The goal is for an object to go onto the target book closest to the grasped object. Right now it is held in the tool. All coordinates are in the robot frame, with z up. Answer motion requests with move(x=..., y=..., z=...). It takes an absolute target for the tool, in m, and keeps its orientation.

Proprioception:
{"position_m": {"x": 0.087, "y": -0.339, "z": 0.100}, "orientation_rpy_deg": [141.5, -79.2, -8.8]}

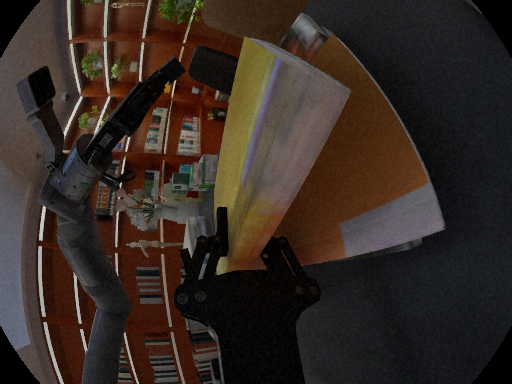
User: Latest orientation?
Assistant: [141.5, -79.2, -8.8]
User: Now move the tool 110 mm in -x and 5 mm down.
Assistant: move(x=-0.023, y=-0.339, z=0.095)
